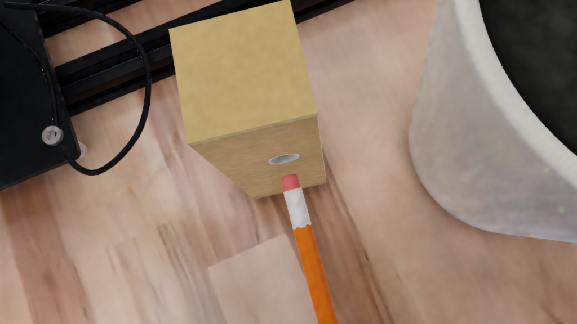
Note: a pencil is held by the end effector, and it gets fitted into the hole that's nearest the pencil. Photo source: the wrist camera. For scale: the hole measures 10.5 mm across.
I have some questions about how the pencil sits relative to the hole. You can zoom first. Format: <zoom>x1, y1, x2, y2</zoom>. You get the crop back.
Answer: <zoom>220, 140, 350, 270</zoom>
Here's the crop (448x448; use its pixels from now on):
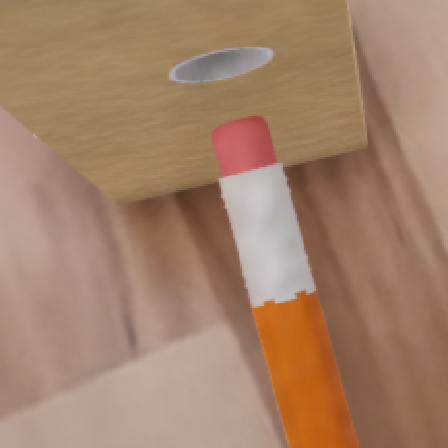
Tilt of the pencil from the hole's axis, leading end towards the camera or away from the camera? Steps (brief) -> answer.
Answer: If it were straight, the pencil would be seen about 77° from end-on
It's seen about 87° from end-on
Its rear end leans 87 - 77 = 10° away from the camera, so its leading end points towards the camera
So: towards
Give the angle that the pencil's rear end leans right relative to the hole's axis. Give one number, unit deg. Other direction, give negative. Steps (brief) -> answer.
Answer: Leading end at x=236, y=121
30 mm back along its center line: x=309, y=395
If it were straight, that would be at x=297, y=401
The difference has a component of 13.9 px right
At about 9.63 px/mm, that's 13.9 / 9.63 = 1.4 mm
Its rear end leans asin(1.4 / 30) = 3° that way, so its leading end points left
So: +3
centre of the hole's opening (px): x=221, y=65
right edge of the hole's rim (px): x=268, y=55
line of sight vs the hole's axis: 75°
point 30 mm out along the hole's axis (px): x=280, y=339
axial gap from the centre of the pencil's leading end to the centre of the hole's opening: 6.5 mm
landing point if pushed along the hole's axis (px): x=224, y=63
